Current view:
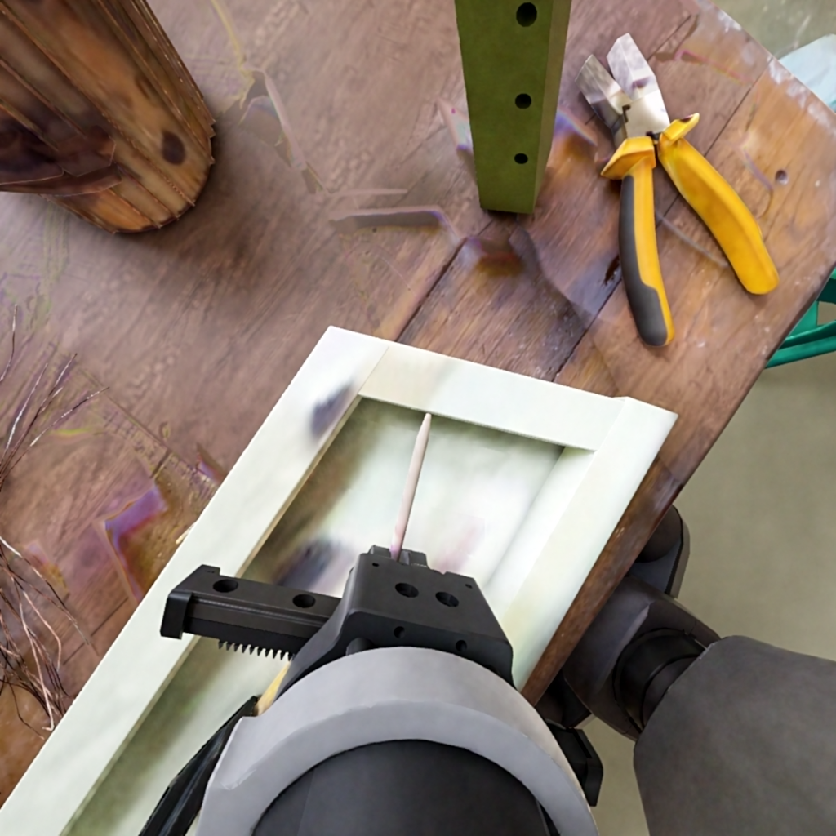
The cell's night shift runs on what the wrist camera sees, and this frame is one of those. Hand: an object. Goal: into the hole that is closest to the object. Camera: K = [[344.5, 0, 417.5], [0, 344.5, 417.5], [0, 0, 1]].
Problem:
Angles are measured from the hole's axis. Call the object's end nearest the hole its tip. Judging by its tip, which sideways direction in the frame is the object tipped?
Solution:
Left

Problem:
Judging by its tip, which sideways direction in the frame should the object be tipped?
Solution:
Right

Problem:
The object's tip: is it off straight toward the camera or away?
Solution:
Toward, by 4°.

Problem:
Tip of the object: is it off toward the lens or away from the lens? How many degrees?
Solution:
Toward the lens, 4°

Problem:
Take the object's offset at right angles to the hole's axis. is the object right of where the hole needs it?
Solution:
no
